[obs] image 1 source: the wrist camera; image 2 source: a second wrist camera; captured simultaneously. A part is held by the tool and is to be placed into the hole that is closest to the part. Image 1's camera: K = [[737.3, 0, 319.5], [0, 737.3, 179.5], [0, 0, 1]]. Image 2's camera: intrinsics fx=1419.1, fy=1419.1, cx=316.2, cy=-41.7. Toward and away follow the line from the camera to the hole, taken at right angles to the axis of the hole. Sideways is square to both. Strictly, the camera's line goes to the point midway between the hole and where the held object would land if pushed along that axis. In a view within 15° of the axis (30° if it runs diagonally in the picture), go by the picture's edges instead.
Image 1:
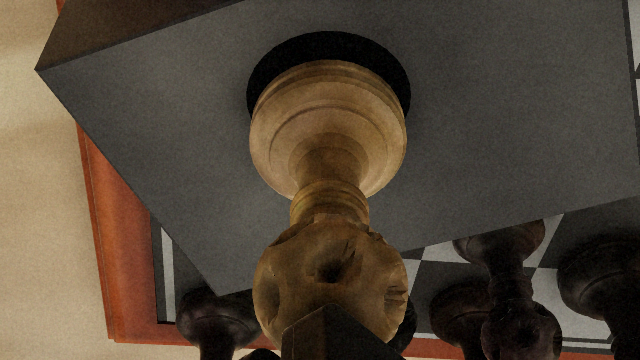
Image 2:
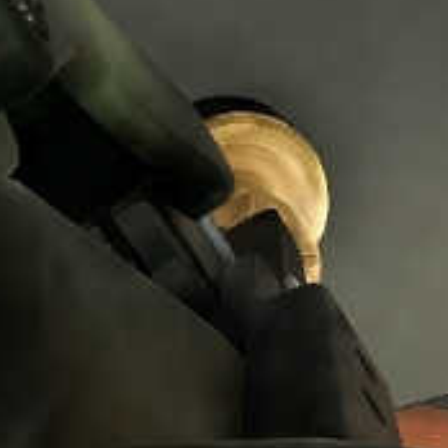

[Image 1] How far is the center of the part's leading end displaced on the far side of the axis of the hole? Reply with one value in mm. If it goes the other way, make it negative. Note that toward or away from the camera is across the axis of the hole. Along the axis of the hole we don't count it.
+2.7
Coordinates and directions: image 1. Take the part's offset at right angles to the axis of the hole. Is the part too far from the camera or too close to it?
Too far from the camera, by 2.7 mm.
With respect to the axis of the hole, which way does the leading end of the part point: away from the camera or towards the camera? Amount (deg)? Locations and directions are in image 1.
8° away
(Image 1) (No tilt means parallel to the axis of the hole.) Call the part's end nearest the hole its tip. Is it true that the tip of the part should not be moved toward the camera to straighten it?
No
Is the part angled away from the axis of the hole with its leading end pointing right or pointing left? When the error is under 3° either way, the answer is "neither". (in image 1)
neither
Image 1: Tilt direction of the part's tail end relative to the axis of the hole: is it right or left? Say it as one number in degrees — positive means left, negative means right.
-1
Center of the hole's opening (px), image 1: x=328, y=100
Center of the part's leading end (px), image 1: x=327, y=125
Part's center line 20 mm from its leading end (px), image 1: x=330, y=190
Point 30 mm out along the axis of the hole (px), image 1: x=330, y=219
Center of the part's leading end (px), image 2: x=241, y=194
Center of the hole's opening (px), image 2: x=223, y=184
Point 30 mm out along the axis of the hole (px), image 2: x=249, y=235
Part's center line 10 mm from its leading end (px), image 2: x=242, y=208
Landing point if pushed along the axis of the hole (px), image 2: x=238, y=188
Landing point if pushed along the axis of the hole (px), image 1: x=327, y=112
